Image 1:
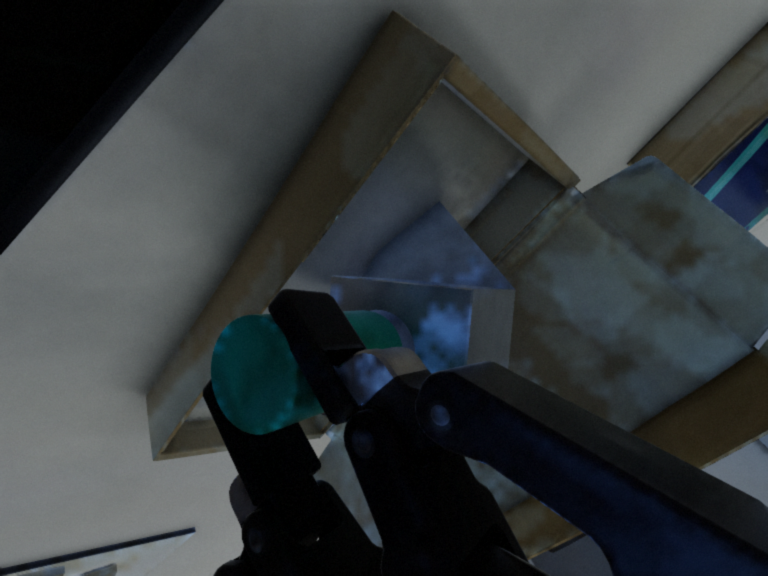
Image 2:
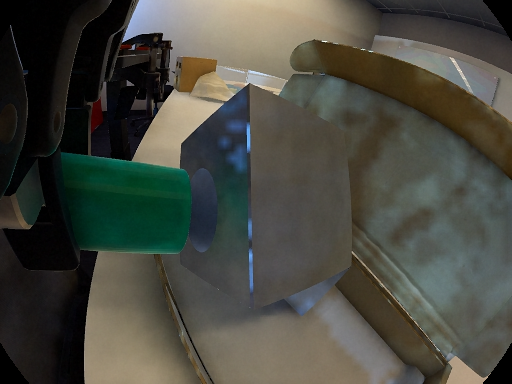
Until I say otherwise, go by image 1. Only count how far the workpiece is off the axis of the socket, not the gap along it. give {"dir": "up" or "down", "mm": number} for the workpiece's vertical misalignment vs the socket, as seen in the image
{"dir": "up", "mm": 1}
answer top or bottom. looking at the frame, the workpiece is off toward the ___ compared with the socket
top
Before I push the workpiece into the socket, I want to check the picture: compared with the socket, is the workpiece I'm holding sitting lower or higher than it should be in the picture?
higher
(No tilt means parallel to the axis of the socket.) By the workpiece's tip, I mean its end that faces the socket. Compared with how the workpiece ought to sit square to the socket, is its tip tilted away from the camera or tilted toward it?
Away from the camera
